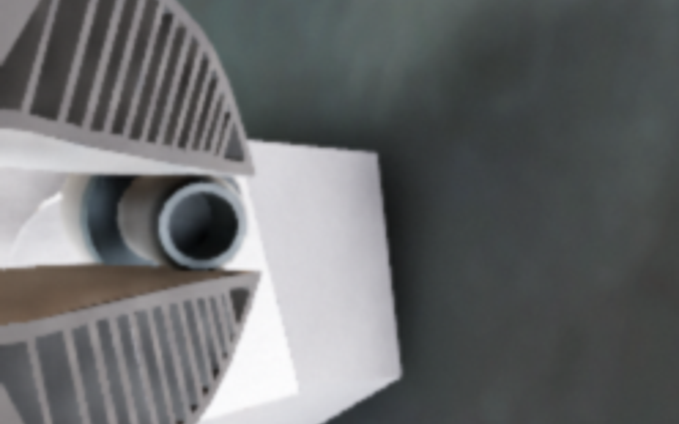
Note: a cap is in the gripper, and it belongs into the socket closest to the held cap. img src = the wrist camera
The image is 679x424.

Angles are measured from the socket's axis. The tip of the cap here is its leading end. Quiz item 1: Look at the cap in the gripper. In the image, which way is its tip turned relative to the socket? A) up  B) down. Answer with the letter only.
A

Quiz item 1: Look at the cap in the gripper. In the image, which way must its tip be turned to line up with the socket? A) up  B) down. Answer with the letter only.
B

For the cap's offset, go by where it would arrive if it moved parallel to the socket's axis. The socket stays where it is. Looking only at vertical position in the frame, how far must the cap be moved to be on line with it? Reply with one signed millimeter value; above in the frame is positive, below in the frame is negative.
-8.7 mm

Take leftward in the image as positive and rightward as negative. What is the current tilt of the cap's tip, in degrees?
6°

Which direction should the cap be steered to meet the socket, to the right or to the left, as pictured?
It should be steered to the left.

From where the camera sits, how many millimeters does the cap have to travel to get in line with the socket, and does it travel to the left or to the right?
2.7 mm, to the left
